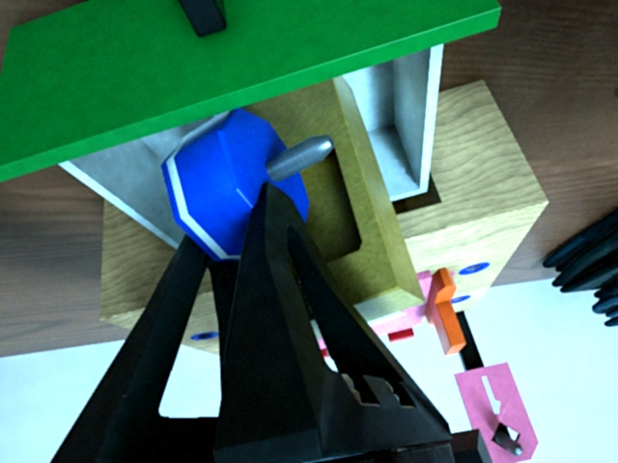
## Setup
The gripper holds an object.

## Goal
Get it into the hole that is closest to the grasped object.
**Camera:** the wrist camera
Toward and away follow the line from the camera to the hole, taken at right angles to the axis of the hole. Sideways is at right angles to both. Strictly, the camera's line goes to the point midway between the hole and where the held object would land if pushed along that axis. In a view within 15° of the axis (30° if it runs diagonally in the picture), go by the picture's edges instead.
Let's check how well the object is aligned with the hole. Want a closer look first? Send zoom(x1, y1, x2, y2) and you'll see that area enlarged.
zoom(160, 60, 430, 330)
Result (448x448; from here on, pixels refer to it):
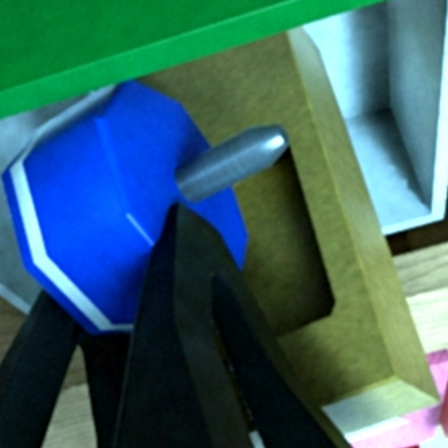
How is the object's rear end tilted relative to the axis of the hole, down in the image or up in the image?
down
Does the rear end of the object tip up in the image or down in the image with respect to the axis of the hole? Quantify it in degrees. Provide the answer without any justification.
10° down
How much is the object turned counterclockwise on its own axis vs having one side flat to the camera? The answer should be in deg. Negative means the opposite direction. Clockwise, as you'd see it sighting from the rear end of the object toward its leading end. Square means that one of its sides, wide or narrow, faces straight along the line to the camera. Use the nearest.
34
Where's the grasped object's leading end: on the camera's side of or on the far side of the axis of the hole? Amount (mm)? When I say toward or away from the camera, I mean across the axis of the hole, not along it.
13.4 mm to the far side
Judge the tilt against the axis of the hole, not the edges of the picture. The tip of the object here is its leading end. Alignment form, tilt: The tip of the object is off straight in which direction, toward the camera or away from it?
The tip is off straight by 12° away from the camera.
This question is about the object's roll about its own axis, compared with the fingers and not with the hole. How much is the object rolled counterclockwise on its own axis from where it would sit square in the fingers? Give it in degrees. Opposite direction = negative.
-1
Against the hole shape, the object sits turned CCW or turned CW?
CW
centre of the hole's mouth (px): x=247, y=239
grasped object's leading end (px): x=192, y=224
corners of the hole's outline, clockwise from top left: x=174, y=182, x=282, y=121, x=338, y=312, x=209, y=366
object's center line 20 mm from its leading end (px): x=141, y=212
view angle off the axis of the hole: 38°
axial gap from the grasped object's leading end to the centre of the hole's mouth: 3.2 mm
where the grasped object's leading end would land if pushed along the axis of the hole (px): x=200, y=229
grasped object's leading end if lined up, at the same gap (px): x=239, y=234
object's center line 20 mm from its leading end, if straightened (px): x=137, y=189
